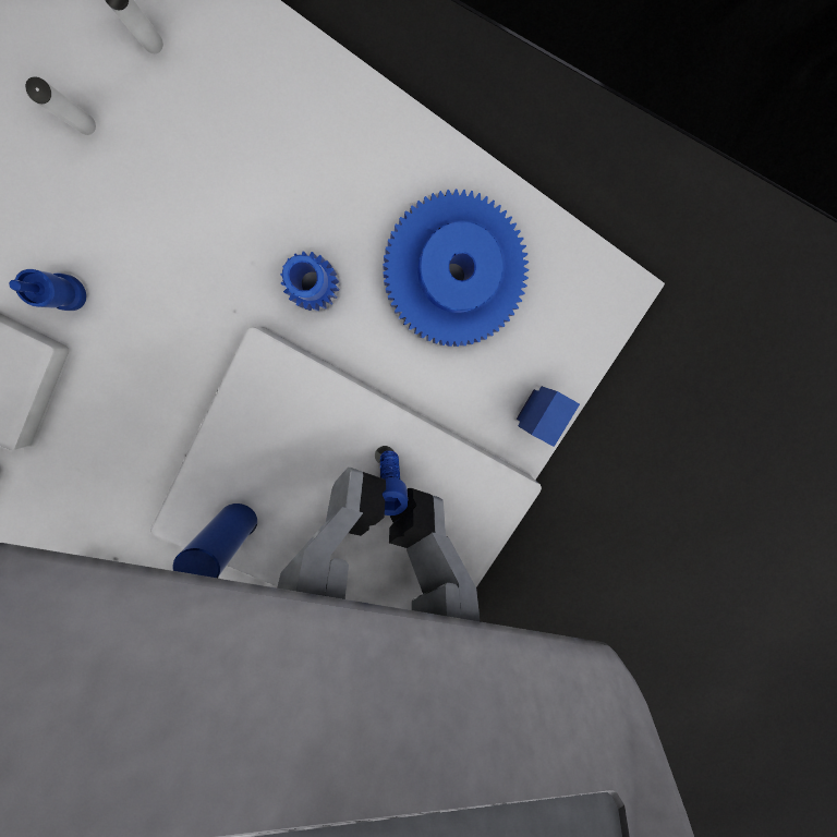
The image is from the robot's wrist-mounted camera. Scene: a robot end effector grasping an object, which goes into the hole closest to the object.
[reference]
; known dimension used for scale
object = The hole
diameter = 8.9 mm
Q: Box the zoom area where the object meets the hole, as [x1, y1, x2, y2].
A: [320, 410, 430, 520]
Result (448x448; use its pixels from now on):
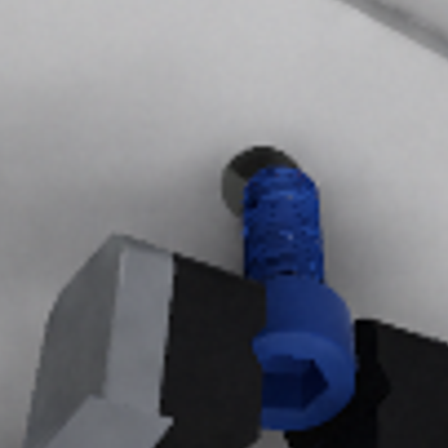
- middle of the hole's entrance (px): (262, 185)
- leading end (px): (280, 193)
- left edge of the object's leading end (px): (241, 194)
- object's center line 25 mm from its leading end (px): (286, 357)
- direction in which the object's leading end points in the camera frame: [-0.09, -0.53, 0.84]
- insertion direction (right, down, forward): [-0.09, -0.21, 0.97]
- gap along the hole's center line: 3.3 mm
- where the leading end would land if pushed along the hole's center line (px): (279, 183)
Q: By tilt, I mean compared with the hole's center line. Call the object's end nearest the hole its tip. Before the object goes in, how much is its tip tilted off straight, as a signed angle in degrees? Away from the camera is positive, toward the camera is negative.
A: -19.8°
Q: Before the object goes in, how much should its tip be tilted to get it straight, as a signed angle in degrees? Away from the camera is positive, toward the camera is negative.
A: +19.8°
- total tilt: 19.8 degrees
